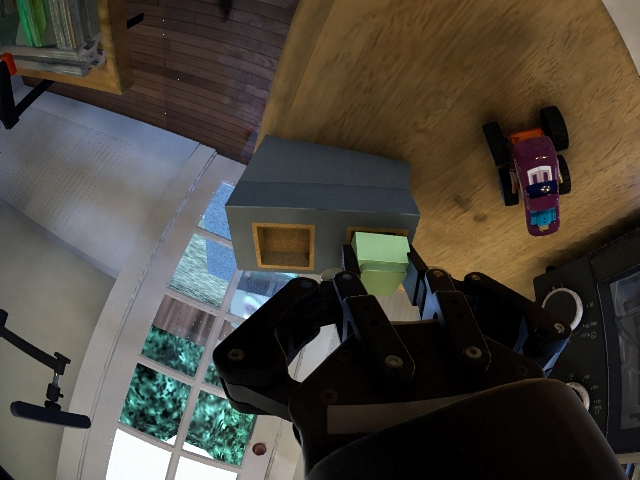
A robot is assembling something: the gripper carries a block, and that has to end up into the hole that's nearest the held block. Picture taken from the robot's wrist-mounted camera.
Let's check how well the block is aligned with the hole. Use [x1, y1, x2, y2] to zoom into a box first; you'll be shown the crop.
[310, 200, 420, 310]
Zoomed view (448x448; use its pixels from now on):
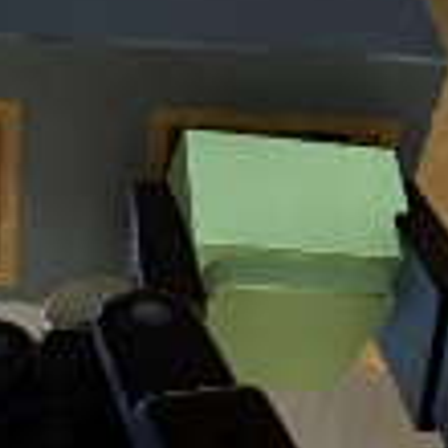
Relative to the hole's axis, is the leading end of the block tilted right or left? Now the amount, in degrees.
right, 2°
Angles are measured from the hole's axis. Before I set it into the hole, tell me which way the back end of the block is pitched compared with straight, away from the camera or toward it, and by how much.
Away from the camera by 11°
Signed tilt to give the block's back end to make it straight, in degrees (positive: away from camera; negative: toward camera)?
-11°
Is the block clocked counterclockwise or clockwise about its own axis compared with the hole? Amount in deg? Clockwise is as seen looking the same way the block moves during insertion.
clockwise, 6°
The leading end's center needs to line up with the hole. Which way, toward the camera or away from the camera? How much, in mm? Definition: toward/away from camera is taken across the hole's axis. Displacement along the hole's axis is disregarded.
away, 4.8 mm
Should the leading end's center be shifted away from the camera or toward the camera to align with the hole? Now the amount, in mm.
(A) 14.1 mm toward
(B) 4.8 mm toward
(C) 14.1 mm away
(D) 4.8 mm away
D
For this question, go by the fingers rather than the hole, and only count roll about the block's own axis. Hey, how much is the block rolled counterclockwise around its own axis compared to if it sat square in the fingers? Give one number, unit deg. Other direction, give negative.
-9
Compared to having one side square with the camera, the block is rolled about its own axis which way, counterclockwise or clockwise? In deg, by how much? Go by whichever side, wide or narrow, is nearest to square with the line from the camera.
clockwise, 21°
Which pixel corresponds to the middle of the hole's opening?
(260, 210)
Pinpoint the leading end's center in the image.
(261, 206)
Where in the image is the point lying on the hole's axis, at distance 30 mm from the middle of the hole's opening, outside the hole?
(285, 356)
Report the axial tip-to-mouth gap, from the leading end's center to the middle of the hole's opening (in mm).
4.3 mm
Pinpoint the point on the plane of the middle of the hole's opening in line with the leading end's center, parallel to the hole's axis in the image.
(258, 188)
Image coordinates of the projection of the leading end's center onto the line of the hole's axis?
(264, 229)
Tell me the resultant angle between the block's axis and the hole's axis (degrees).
11°
